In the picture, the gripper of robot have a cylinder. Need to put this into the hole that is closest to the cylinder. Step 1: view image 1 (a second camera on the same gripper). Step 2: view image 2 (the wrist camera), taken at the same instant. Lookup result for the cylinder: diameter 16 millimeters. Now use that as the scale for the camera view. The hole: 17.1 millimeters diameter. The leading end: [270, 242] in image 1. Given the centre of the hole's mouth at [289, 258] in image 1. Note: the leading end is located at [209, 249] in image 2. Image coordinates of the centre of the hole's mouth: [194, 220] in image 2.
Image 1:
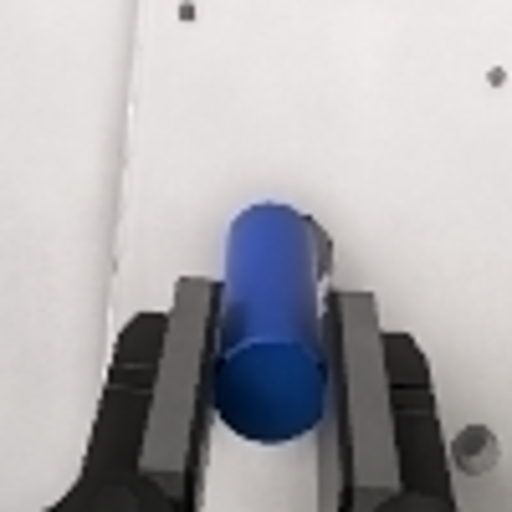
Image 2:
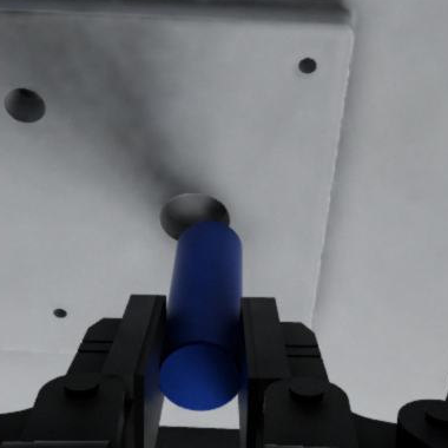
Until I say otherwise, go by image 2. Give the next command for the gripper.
Swing the cylinder's rear end 16° away from the viewer, pivoting on its leading end. Shift the cylinder 0.0043 m to the left and 0.0033 m toward the viewer. Then slide it straight in.
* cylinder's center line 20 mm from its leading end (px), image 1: [270, 293]
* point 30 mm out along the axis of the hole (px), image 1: [298, 288]
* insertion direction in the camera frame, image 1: [-0.02, 0.10, 1.00]
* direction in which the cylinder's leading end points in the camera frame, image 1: [0.01, -0.18, 0.98]
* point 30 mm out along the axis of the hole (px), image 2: [185, 313]
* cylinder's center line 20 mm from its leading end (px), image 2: [206, 293]
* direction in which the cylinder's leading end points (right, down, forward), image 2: [0.01, -0.39, 0.92]
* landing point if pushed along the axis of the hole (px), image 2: [210, 231]
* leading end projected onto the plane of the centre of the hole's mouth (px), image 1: [269, 237]
